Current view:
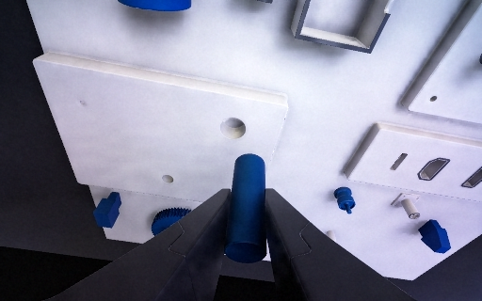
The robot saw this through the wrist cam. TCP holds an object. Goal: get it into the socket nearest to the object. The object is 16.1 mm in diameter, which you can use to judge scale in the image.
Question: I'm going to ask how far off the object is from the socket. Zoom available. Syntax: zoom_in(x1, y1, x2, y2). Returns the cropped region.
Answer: zoom_in(140, 50, 390, 300)
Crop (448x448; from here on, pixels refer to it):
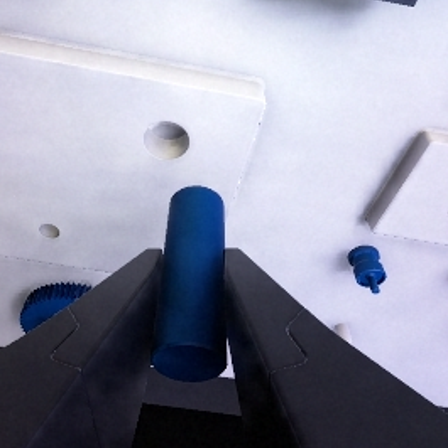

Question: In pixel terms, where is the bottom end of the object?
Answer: (196, 205)

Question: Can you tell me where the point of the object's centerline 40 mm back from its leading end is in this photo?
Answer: (190, 325)

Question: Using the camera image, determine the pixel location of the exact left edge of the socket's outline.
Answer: (143, 139)

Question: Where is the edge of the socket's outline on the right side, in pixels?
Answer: (189, 143)

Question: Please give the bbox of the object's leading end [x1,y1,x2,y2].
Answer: [169, 184, 224, 224]

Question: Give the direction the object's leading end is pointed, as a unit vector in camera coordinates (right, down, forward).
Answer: [0.06, -0.63, 0.77]

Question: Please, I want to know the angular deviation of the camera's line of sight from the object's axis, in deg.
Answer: 42°

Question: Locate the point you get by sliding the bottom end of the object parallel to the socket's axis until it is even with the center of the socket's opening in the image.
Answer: (199, 136)

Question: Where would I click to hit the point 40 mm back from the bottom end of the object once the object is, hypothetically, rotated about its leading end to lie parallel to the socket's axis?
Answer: (192, 325)

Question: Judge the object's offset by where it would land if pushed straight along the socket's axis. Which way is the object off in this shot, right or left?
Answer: It's off to the right.

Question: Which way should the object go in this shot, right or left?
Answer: It should go left.

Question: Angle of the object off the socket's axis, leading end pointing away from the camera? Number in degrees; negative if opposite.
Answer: 0

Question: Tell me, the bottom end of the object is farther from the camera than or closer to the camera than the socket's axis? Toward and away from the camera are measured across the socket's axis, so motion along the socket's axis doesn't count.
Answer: Closer

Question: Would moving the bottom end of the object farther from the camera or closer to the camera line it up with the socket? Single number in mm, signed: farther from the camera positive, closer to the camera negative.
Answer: 3
